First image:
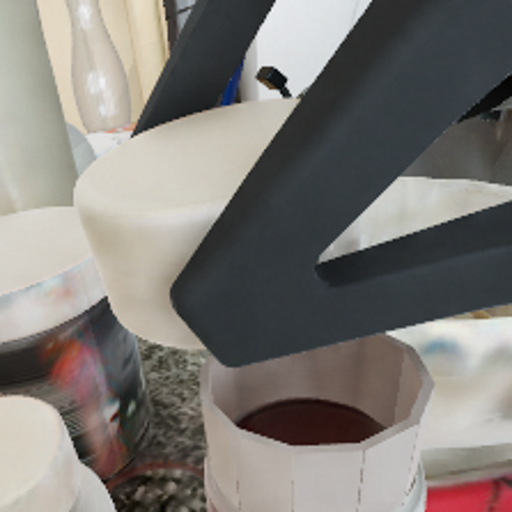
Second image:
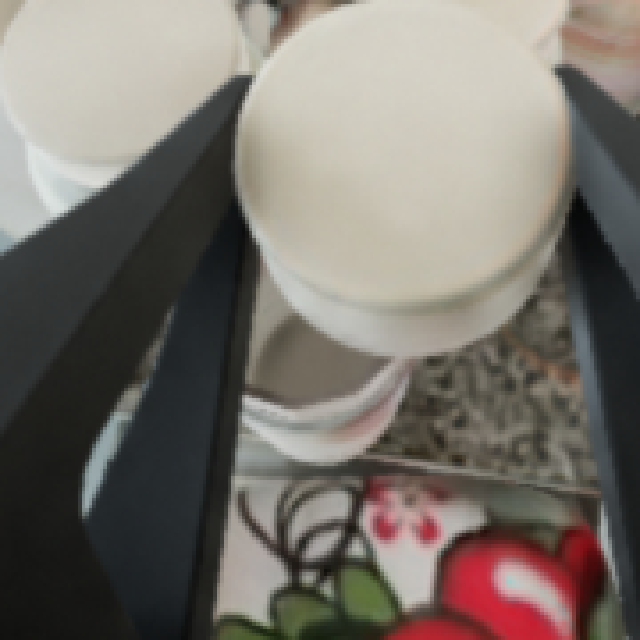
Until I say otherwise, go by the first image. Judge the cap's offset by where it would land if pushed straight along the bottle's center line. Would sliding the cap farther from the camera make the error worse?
Yes
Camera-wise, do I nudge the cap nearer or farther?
nearer
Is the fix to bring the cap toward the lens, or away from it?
Toward the lens, 11 mm.
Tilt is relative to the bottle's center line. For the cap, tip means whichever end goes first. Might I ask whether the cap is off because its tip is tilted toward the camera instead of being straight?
No
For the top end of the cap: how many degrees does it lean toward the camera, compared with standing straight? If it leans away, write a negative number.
+5°
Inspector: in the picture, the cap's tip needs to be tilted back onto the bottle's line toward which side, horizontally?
Left
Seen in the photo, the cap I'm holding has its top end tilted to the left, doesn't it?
Yes
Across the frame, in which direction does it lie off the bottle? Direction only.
left
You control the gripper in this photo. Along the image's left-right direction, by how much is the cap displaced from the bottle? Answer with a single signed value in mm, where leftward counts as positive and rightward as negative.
+12 mm
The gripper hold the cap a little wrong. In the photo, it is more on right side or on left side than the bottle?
Left side
